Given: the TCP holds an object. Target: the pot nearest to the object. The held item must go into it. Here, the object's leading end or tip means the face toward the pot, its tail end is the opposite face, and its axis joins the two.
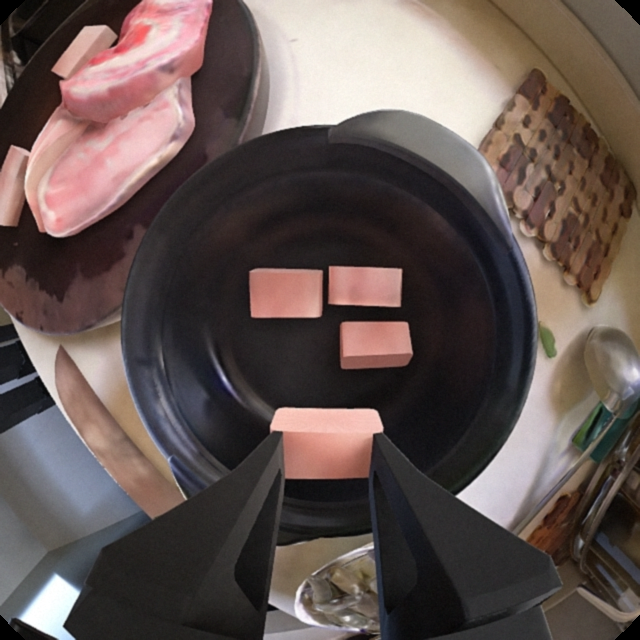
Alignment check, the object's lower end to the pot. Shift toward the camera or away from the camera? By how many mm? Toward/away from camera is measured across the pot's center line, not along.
toward, 27 mm

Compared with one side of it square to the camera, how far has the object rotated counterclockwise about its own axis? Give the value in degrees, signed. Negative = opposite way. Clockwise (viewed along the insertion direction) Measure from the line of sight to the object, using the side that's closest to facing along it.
1

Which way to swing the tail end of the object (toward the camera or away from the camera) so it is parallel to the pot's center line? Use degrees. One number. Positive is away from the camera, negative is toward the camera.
1

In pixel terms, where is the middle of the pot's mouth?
[321, 365]

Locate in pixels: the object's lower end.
[326, 431]

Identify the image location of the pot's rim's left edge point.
[125, 348]

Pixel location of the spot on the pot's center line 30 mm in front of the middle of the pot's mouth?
[317, 398]

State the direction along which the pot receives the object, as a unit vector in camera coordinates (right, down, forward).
[0.04, -0.16, 0.99]

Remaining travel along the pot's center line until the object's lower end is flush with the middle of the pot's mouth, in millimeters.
1 mm

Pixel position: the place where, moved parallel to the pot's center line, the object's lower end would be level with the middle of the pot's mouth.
[327, 430]
